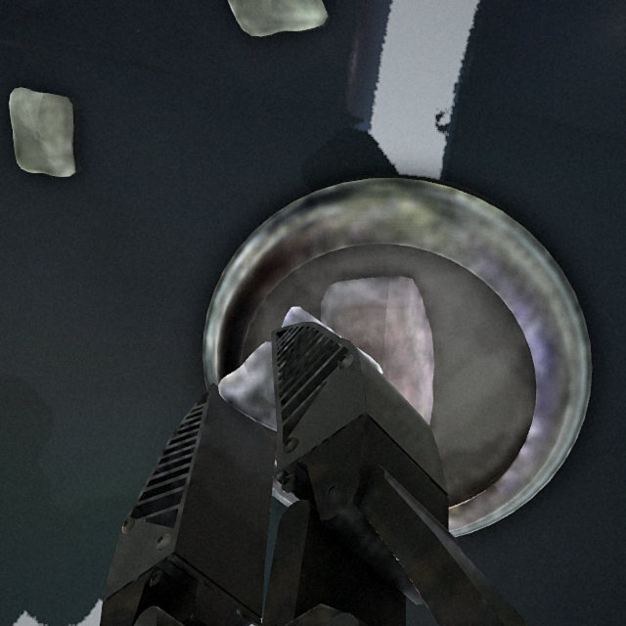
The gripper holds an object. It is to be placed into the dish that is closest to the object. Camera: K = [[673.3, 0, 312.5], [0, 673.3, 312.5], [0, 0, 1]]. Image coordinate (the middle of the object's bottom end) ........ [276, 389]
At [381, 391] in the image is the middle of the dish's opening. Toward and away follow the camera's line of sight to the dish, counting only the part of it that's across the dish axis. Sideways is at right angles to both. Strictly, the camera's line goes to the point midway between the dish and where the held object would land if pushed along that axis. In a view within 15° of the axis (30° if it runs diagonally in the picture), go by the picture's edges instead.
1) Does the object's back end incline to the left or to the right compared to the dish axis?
right
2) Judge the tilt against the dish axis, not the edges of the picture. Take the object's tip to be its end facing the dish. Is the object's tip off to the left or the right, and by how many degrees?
The left, 25°
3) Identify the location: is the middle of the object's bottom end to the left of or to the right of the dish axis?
left
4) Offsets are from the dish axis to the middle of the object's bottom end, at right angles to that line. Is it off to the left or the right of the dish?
left
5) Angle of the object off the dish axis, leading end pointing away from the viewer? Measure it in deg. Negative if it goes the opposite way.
-9
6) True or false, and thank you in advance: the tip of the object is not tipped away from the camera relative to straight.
True
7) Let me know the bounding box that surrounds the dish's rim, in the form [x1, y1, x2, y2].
[236, 242, 539, 524]
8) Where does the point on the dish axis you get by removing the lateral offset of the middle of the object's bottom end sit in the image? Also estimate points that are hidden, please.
[376, 405]
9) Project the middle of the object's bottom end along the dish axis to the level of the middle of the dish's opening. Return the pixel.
[285, 376]
